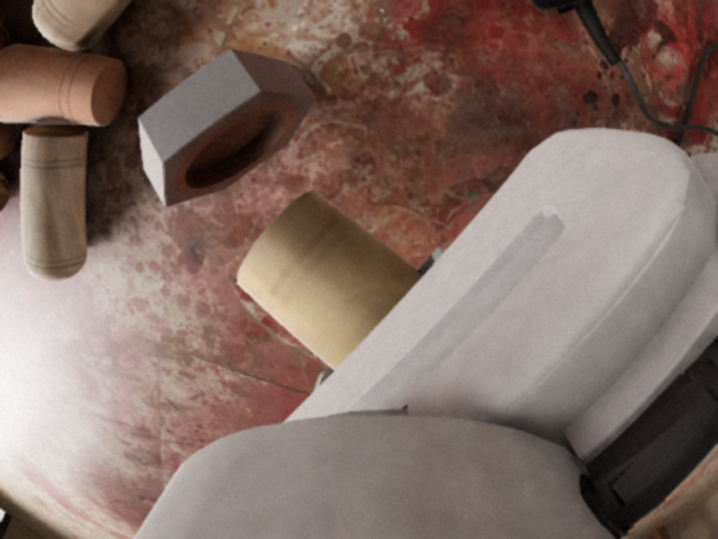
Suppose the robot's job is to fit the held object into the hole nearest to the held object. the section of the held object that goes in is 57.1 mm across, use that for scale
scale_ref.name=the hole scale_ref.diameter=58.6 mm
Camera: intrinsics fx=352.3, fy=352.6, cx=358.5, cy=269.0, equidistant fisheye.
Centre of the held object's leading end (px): (275, 237)
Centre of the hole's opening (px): (237, 151)
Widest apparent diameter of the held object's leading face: 120 px
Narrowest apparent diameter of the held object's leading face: 23 px
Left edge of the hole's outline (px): (188, 186)
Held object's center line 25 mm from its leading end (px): (316, 271)
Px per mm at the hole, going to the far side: 0.7
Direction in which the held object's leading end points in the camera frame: [-0.77, -0.64, -0.05]
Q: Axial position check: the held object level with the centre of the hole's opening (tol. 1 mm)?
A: No
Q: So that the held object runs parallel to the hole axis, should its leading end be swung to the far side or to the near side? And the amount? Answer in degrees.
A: 5.3 degrees to the near side
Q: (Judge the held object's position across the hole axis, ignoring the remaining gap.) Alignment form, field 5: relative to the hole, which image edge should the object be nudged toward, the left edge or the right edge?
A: Right edge
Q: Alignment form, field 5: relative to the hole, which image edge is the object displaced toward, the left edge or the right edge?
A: Left edge
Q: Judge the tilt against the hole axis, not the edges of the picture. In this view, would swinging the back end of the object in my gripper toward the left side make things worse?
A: No
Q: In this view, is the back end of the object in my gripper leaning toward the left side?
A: No
